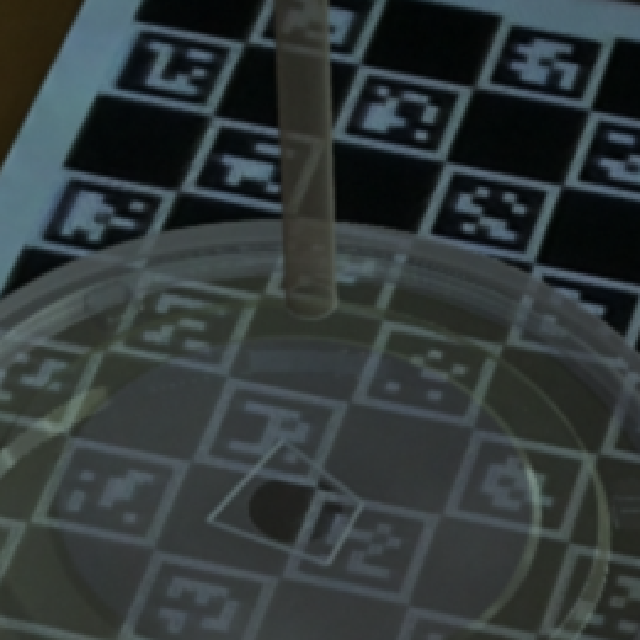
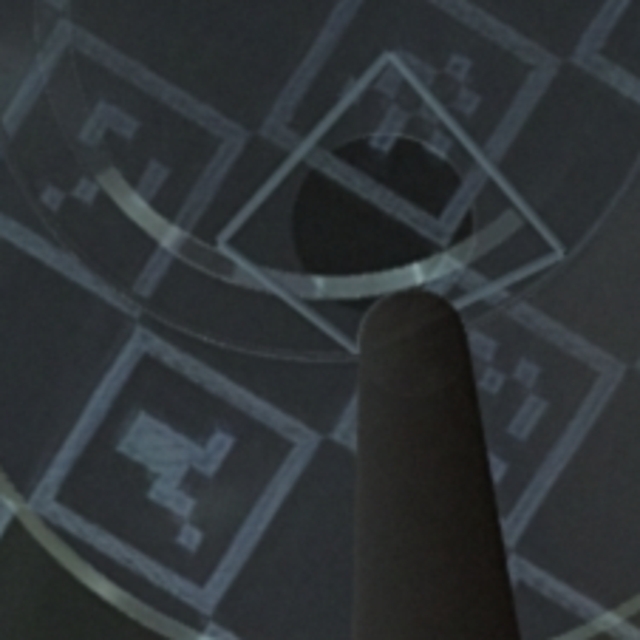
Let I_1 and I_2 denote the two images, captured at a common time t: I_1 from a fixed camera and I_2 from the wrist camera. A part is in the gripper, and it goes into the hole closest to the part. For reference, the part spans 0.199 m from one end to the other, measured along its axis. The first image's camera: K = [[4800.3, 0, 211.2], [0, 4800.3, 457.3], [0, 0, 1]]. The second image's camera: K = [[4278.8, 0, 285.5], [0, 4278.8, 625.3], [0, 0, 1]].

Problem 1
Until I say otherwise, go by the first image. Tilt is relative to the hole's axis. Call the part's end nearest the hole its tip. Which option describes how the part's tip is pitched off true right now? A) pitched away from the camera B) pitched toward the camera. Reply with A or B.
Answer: A
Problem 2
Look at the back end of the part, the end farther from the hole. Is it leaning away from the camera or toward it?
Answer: Toward it
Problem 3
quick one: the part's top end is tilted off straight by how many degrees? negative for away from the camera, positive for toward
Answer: +2.0°
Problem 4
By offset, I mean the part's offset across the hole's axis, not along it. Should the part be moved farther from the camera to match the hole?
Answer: No
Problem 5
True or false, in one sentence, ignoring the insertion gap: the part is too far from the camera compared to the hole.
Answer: True, it is too far from the camera.
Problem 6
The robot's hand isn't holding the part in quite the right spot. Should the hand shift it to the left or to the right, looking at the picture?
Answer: It should shift it to the left.
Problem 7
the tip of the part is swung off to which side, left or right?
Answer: right
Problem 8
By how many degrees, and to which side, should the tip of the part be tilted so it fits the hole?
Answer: 3.7° to the left
